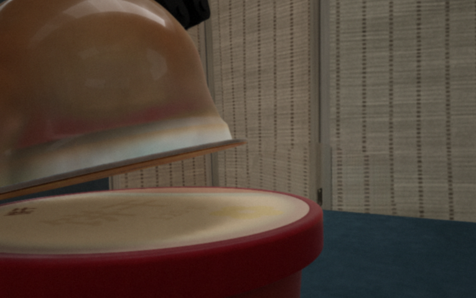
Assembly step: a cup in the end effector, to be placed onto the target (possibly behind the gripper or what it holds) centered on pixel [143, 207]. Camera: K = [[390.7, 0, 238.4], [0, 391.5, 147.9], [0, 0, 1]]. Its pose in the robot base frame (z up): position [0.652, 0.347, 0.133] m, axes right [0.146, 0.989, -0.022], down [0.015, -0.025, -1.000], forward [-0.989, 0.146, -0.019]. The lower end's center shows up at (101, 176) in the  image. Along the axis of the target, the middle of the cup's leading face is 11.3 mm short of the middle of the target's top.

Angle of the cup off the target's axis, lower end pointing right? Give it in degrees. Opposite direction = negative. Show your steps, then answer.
Lower end at (101, 176)
50 mm back along its center line: (67, 25)
If it were straight, that would be at (96, 19)
The difference has a component of 30.7 px left
At about 3.35 px/mm, that's 30.7 / 3.35 = 9.2 mm
Its top leans asin(9.2 / 50) = 11° that way, so its lower end points right
=> 11

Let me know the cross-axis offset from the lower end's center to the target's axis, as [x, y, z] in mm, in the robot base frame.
[-5.4, 12.6, 0.0]

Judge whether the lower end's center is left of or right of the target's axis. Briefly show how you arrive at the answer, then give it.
Lower end at (101, 176), target at (143, 207)
Gap along the axis ≈ 11.3 mm
Pushed straight on, it lands at (102, 211)
Its miss has a component of 41.8 px left
Scale that way ≈ 3.16 px/mm
Offset = 41.8 / 3.16 = 13.2 mm
=> Left

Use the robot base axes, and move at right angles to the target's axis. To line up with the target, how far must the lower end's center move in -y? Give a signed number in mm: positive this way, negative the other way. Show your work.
Move right ≈ 13.2 mm, along [-0.14, 0.99, 0.00]
Move away from the camera ≈ 3.6 mm, along [-0.99, -0.14, 0.00]
y: 13.2 × 0.99 + 3.6 × -0.14 = 12.6 mm
=> -12.6

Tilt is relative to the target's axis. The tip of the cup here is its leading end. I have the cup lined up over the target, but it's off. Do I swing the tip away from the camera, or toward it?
Away from the camera.

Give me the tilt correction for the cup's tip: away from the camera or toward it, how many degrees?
Away from the camera, 5°

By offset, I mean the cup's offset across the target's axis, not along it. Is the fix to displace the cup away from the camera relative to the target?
Yes

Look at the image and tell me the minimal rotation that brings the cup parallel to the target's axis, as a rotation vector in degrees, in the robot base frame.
[-11, 3, 0]

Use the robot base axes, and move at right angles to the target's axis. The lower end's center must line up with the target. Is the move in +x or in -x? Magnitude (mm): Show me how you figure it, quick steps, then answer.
Move right ≈ 13.2 mm, along [-0.14, 0.99, 0.00]
Move away from the camera ≈ 3.6 mm, along [-0.99, -0.14, 0.00]
x: 13.2 × -0.14 + 3.6 × -0.99 = -5.4 mm
=> 5.4 mm -x
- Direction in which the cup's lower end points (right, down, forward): [0.22, 0.97, -0.01]
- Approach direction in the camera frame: [0.02, 1.00, 0.02]
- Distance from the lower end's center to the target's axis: 13.7 mm
